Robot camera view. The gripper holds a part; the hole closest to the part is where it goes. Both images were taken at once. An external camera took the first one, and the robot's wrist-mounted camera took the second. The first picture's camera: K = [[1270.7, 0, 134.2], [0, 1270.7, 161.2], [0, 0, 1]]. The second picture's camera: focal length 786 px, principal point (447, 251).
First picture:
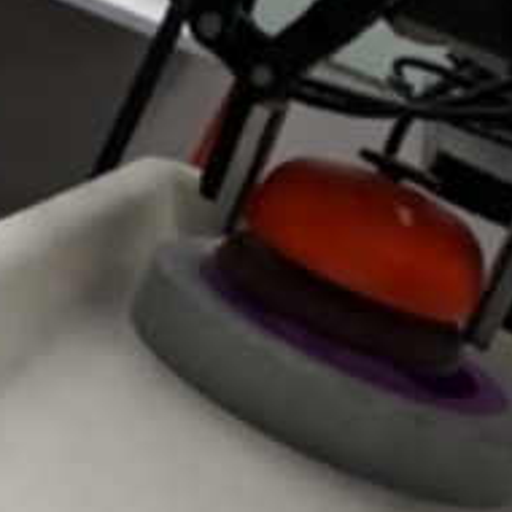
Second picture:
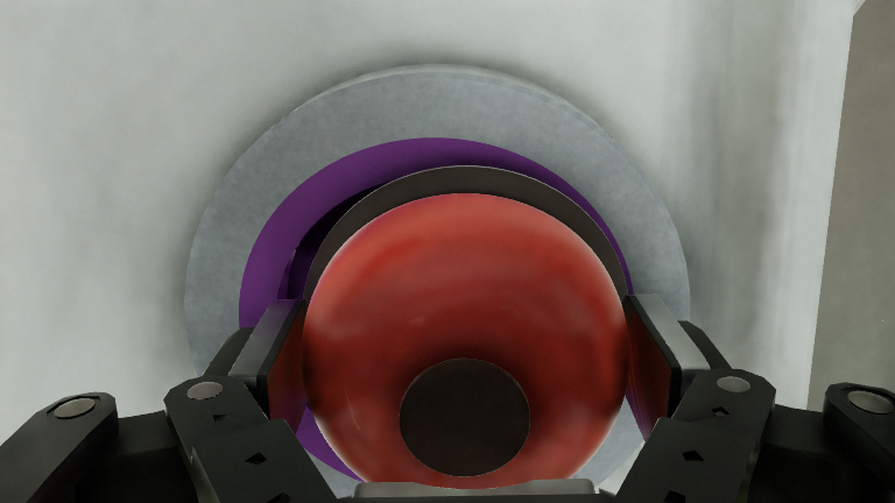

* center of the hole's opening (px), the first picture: (351, 328)
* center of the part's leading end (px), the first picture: (331, 310)
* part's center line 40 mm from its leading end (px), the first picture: (392, 175)
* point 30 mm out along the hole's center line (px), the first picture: (396, 229)
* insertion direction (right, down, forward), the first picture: [-0.38, 0.91, 0.18]
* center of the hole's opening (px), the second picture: (436, 329)
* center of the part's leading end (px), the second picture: (465, 317)
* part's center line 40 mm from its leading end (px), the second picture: (470, 409)
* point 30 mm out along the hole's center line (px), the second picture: (432, 394)
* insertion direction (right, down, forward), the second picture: [0.01, -0.32, 0.95]
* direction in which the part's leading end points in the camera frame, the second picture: [0.00, -0.32, 0.95]
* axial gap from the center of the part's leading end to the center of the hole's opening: 3 mm
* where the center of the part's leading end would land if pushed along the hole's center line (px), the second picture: (465, 312)
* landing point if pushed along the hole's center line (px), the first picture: (327, 321)
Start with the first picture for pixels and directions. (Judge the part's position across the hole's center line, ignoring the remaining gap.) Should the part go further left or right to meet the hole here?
right
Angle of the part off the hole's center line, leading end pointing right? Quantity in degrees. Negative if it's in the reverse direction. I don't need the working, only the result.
0
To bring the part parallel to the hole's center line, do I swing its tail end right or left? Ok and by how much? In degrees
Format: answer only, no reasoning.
0°
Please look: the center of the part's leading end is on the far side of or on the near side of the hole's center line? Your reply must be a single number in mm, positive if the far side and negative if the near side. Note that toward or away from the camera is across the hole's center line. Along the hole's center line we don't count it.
-4
